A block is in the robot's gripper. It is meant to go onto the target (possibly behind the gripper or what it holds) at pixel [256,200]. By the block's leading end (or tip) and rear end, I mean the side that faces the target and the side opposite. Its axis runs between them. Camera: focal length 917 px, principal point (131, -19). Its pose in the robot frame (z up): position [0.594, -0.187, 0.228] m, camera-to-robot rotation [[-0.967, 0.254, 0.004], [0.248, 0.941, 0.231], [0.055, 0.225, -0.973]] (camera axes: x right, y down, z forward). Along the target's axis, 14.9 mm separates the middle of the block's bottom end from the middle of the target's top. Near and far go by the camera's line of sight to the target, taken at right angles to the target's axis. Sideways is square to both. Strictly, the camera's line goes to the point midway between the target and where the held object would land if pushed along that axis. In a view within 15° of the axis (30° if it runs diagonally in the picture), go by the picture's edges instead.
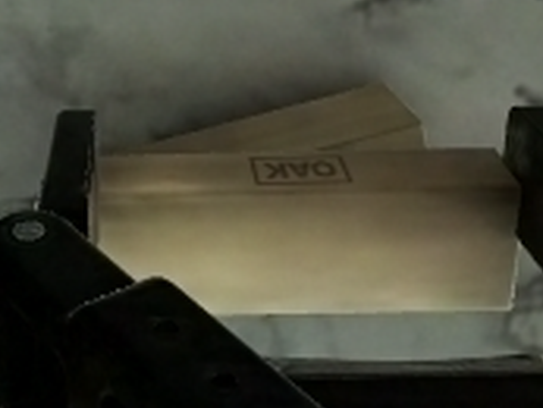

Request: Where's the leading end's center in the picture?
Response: (290, 209)
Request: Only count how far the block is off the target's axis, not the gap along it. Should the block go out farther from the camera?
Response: Yes
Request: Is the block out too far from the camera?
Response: No
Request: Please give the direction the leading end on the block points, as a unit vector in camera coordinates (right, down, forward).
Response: [-0.01, -0.31, 0.95]
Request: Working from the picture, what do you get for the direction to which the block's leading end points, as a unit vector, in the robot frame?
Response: [-0.07, -0.07, -1.00]
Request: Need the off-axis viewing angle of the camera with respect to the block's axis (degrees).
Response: 33.2
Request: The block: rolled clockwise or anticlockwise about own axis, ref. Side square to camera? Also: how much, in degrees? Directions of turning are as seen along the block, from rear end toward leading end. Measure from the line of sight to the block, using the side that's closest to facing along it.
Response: 17.0° clockwise
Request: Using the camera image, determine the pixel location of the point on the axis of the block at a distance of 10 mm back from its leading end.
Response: (299, 240)
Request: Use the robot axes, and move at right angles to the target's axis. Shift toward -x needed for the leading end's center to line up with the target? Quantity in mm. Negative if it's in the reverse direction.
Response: -4.7
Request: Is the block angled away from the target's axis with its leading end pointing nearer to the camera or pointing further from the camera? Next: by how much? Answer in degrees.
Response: 3.4° nearer
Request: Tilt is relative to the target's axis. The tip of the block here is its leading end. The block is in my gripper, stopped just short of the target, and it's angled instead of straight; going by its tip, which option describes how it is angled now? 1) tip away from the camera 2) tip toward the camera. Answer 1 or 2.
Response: 2
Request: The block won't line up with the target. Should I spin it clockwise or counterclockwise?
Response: Spin it 13.2° counterclockwise.
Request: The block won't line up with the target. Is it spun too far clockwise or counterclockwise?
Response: It's spun 13.2° too far clockwise.
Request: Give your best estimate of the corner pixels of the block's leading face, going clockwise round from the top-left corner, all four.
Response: (88, 153), (496, 146), (482, 262), (92, 270)
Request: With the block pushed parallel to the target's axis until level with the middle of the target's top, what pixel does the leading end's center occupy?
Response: (273, 175)
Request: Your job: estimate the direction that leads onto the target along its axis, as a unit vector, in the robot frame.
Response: [0.00, 0.00, -1.00]
